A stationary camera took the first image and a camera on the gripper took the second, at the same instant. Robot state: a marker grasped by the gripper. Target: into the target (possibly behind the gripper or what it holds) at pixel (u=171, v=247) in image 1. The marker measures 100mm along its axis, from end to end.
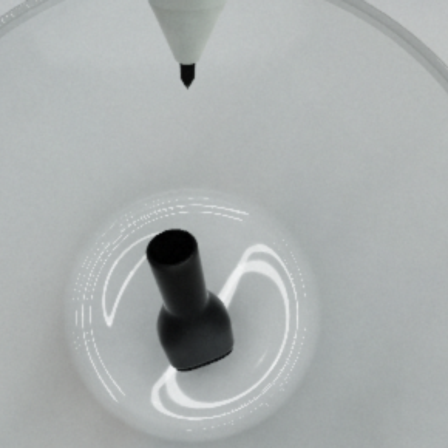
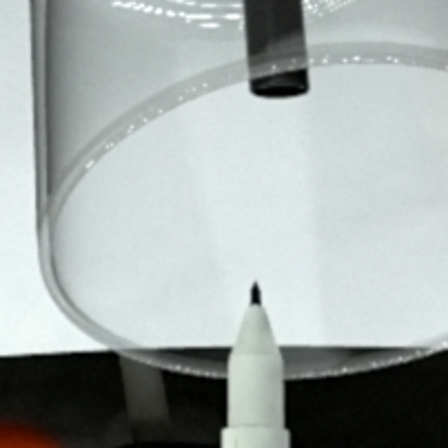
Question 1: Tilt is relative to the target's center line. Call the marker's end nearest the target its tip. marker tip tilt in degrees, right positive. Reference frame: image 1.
-6.7
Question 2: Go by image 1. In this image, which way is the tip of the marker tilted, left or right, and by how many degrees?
Left, 6.7 degrees
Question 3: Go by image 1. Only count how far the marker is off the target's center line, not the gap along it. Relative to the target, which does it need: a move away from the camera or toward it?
away
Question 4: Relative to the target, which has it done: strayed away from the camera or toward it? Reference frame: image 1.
toward
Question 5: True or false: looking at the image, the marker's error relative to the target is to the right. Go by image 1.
True
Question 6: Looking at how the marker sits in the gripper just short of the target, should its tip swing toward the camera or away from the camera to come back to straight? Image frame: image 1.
Its tip should swing 10.8° toward the camera.
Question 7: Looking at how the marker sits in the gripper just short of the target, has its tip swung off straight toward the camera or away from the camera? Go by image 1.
Its tip has swung 10.8° away from the camera.
